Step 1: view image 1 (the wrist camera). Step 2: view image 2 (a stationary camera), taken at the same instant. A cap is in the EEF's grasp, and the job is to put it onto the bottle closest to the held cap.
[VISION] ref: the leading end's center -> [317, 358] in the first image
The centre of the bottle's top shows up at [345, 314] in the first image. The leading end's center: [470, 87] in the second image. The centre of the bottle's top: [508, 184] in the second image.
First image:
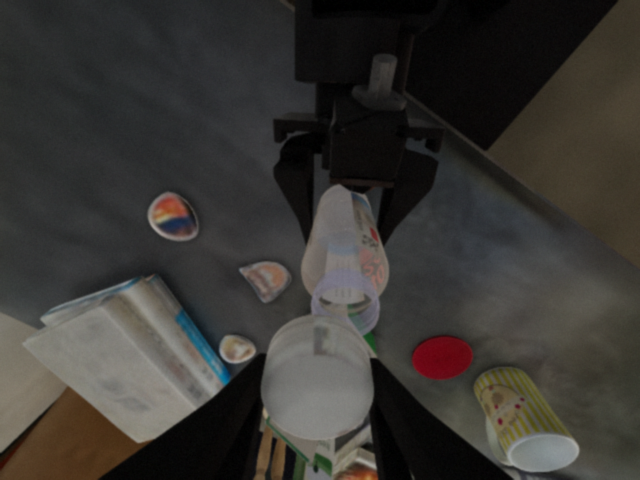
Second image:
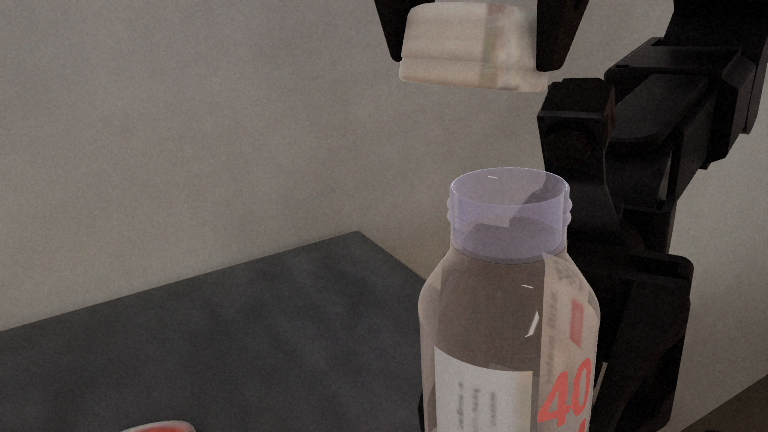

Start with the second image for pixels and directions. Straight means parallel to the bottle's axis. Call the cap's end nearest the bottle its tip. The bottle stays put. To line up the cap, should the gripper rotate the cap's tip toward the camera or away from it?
Rotate the tip 9° away from the camera.

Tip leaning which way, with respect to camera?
Toward the camera.

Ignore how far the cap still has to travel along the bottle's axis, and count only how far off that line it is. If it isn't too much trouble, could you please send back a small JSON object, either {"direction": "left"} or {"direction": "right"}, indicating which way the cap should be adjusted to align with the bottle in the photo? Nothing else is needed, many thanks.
{"direction": "right"}

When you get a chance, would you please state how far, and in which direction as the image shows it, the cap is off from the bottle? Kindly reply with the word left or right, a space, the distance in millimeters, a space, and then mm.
left 10.9 mm

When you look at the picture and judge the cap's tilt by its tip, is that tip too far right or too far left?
The tip is too far left.

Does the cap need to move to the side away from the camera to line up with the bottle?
No

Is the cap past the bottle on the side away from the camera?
Yes

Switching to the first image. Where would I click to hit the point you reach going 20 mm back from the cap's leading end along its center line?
[317, 397]

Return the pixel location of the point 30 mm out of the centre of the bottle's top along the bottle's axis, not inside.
[345, 362]

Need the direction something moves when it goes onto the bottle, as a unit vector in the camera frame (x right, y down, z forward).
[0.08, -0.40, 0.91]

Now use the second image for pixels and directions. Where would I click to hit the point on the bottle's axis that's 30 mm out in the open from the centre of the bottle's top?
[509, 82]

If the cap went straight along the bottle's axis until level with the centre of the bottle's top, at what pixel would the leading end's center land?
[471, 180]

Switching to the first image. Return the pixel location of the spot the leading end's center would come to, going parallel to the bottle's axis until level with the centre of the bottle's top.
[322, 313]

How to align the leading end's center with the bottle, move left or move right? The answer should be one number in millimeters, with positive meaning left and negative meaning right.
-11.5

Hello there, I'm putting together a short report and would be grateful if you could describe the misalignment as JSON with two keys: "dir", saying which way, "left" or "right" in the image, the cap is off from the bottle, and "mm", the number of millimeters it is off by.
{"dir": "left", "mm": 11.5}
